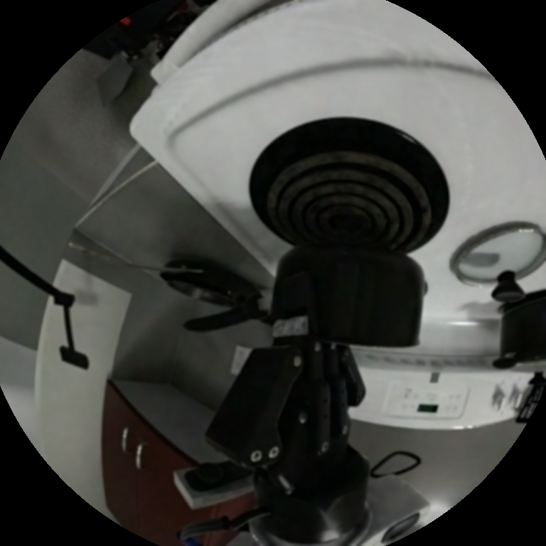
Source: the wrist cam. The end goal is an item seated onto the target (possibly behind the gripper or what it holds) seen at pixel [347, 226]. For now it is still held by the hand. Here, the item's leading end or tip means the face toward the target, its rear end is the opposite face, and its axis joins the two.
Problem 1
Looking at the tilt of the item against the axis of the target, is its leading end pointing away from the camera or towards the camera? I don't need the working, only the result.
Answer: towards
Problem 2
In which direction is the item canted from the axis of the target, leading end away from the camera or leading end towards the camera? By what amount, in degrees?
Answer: towards, 13°
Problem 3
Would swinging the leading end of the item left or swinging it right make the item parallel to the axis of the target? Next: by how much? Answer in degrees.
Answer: 0°
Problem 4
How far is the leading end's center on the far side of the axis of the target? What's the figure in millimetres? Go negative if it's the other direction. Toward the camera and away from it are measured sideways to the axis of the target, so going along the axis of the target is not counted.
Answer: 16.2
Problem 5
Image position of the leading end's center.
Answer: (352, 262)
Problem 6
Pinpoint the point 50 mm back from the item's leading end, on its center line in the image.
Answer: (345, 316)
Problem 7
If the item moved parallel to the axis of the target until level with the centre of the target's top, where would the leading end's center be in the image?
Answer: (353, 236)
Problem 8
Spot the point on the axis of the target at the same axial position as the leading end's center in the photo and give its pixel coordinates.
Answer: (345, 253)
